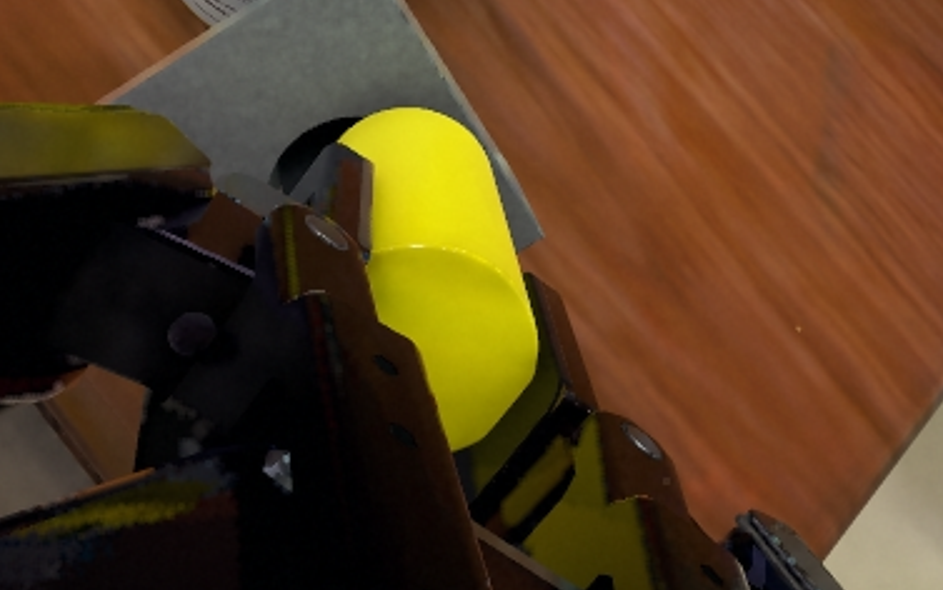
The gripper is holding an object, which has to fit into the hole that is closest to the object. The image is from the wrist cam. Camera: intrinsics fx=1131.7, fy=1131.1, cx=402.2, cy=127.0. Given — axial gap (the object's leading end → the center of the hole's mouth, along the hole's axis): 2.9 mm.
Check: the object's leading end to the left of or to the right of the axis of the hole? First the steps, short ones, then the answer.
Leading end at (406, 189), hole at (356, 205)
Gap along the axis ≈ 2.9 mm
Pushed straight in, it lands at (406, 184)
Its miss has a component of 50.3 px right
Scale that way ≈ 5.76 px/mm
Offset = 50.3 / 5.76 = 8.7 mm
Answer: right
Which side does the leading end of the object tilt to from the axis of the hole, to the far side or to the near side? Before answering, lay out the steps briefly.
Leading end at (406, 189)
50 mm back along its center line: (416, 325)
If it were straight, that would be at (419, 293)
The difference has a component of 31.8 px to the far side
At about 7.33 px/mm, that's 31.8 / 7.33 = 4.3 mm
Its rear end leans asin(4.3 / 50) = 5° that way, so its leading end points to the near side
Answer: near side
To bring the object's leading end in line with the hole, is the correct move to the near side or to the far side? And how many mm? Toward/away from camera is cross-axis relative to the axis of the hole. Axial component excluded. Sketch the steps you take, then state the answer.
Leading end at (406, 189), hole at (356, 205)
Gap along the axis ≈ 2.9 mm
Pushed straight in, it lands at (406, 184)
Its miss has a component of 18.8 px to the near side
Scale that way ≈ 5.54 px/mm
Offset = 18.8 / 5.54 = 3.4 mm
Answer: far side, 3.4 mm
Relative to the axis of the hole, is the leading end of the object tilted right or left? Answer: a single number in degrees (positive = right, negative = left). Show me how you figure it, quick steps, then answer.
Leading end at (406, 189)
50 mm back along its center line: (416, 325)
If it were straight, that would be at (419, 293)
The difference has a component of 4.0 px left
At about 7.79 px/mm, that's 4.0 / 7.79 = 0.5 mm
Its rear end leans asin(0.5 / 50) = 1° that way, so its leading end points right
Answer: 1
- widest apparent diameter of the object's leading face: 172 px
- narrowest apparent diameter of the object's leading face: 160 px
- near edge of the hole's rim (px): (352, 116)
